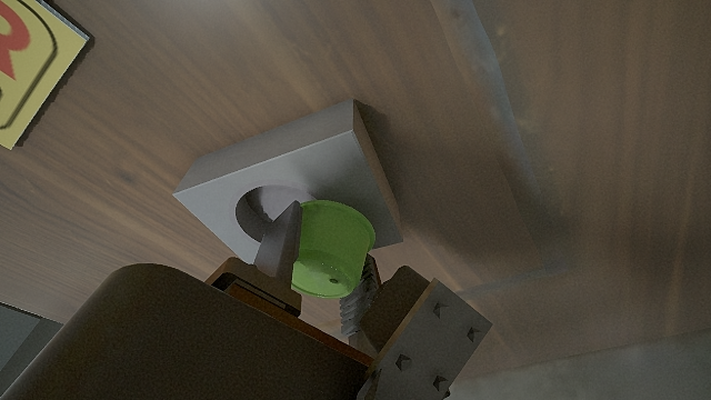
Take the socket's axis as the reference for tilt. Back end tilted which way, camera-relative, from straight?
Away from the camera.

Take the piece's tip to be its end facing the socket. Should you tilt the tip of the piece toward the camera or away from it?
away

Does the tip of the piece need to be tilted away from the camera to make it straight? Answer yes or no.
yes

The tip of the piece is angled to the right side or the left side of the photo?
It is angled to the right side.

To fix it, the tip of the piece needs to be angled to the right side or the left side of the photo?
It needs to be angled to the left side.

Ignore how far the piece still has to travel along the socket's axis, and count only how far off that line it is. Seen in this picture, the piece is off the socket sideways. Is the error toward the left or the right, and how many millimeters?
Toward the right, 27.6 mm

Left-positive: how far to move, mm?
27.6 mm
